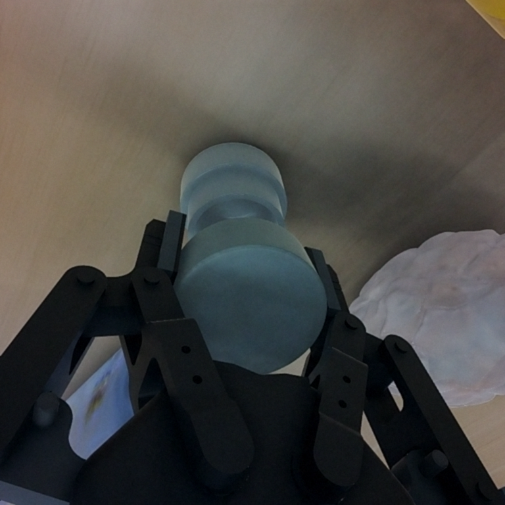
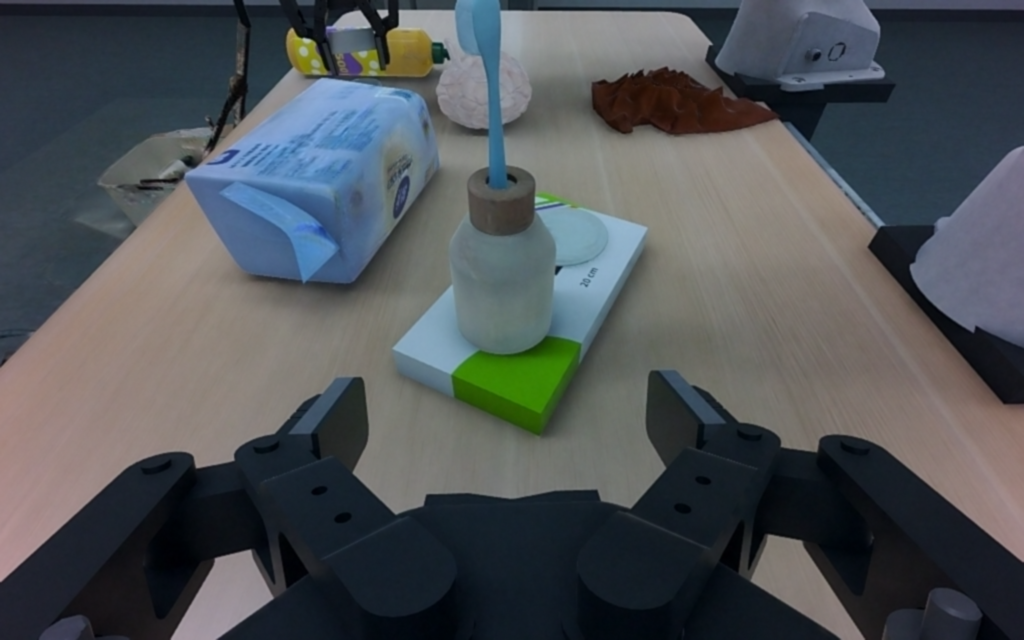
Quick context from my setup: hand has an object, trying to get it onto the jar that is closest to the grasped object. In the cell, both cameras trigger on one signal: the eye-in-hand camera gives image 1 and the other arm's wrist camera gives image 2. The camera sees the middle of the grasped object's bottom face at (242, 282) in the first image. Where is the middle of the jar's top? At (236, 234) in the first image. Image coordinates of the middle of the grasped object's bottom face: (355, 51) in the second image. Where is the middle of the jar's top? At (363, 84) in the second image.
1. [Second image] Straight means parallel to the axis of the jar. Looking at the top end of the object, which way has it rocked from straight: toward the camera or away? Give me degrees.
Away from the camera, 14°

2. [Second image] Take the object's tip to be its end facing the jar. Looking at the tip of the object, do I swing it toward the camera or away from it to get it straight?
Away

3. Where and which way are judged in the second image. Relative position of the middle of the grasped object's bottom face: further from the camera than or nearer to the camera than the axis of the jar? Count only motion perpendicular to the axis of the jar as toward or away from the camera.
further

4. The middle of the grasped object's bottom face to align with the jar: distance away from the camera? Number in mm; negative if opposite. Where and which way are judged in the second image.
-5.1

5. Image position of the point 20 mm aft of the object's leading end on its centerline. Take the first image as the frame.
(248, 312)

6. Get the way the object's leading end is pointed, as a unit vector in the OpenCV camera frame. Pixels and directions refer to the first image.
[-0.13, -0.45, 0.88]

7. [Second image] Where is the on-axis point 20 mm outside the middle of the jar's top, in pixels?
(359, 67)

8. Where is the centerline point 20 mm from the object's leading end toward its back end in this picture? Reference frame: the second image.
(350, 32)

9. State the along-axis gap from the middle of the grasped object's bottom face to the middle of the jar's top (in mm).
35.8 mm

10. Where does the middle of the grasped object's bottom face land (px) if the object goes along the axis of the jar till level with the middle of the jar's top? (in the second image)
(361, 82)

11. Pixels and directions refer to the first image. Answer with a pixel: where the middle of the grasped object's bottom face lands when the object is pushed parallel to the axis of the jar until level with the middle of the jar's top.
(235, 225)

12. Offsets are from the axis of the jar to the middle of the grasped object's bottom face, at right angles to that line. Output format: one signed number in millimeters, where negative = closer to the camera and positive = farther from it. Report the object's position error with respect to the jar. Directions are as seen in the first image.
-5.3
